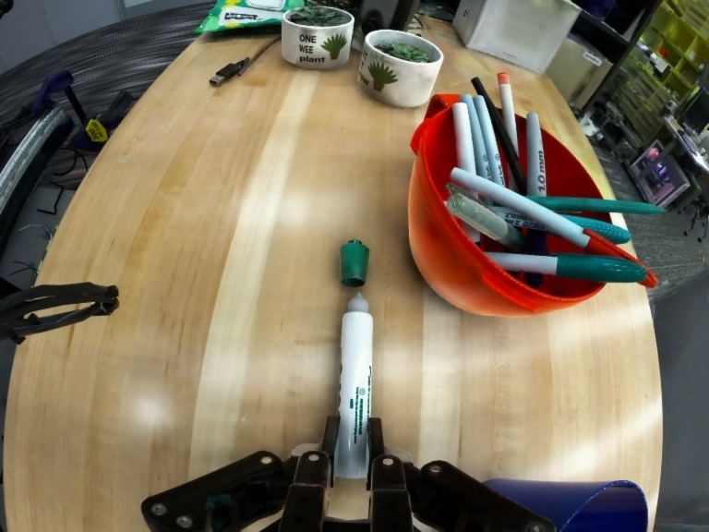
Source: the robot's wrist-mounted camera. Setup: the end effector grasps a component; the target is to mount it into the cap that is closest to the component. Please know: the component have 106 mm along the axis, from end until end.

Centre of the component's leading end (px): (358, 291)
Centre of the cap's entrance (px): (353, 282)
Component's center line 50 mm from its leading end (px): (355, 376)
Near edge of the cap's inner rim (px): (353, 278)
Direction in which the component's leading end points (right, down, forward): [0.04, -0.90, 0.44]
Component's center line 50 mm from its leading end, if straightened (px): (355, 376)
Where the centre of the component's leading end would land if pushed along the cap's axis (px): (359, 282)

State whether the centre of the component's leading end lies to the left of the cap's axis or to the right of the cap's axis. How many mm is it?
Right, 3.5 mm

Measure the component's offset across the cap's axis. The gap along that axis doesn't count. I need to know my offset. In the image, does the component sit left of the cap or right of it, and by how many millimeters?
Right of it, 3.5 mm
